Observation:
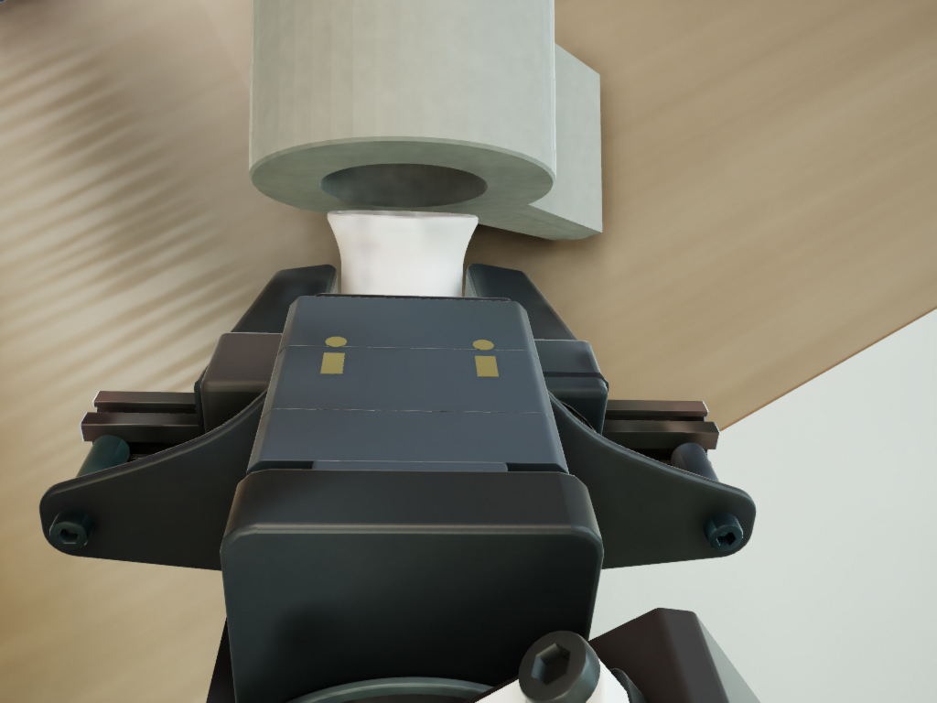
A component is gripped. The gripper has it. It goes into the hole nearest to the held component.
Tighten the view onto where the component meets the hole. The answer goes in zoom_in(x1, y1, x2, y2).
zoom_in(260, 100, 560, 400)
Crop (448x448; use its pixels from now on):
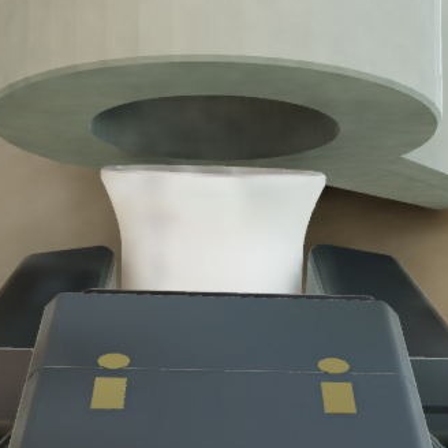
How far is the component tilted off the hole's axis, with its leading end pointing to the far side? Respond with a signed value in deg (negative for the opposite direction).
-15
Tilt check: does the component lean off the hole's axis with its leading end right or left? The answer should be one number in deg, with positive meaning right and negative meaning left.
1
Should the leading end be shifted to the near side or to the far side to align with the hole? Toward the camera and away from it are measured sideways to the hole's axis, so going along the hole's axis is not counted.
Near side
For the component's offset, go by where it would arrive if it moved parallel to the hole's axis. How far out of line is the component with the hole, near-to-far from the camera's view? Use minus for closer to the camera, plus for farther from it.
+2.5 mm
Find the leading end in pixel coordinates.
x=214, y=169
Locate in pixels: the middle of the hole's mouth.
x=215, y=130
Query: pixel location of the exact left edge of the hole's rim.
x=89, y=129
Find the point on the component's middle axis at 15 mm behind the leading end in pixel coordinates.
x=212, y=283
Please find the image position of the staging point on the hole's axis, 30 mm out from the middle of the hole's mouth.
x=215, y=361
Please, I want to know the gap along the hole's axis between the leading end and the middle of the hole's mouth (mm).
4.5 mm
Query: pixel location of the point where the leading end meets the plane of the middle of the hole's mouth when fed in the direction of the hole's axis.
x=214, y=135
